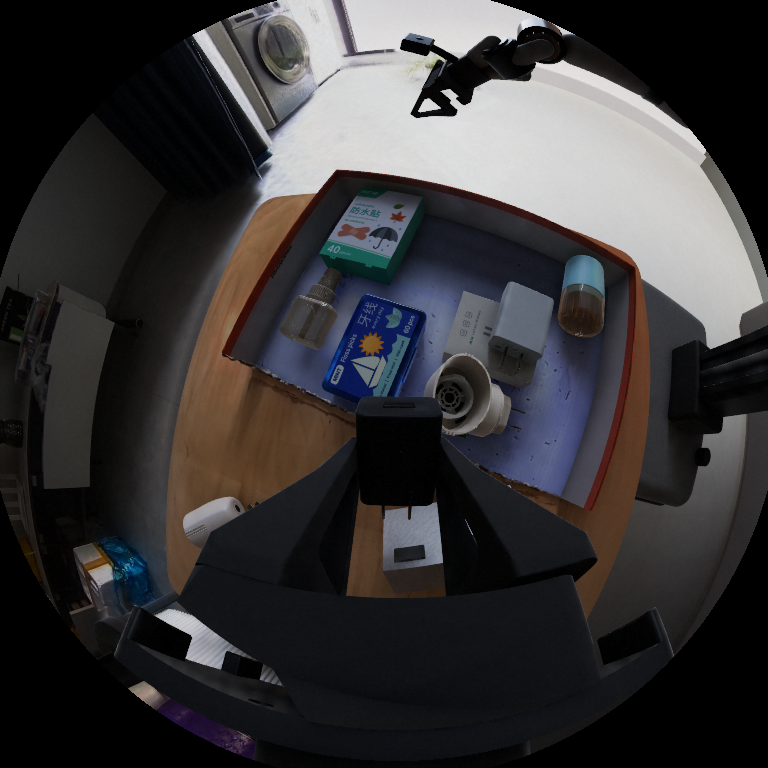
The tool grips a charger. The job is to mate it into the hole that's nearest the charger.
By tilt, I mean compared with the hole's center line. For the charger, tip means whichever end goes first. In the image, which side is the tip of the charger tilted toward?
Left

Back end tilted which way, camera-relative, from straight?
Away from the camera.

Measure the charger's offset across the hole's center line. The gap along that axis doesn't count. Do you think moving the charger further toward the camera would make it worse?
No

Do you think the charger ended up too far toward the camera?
No
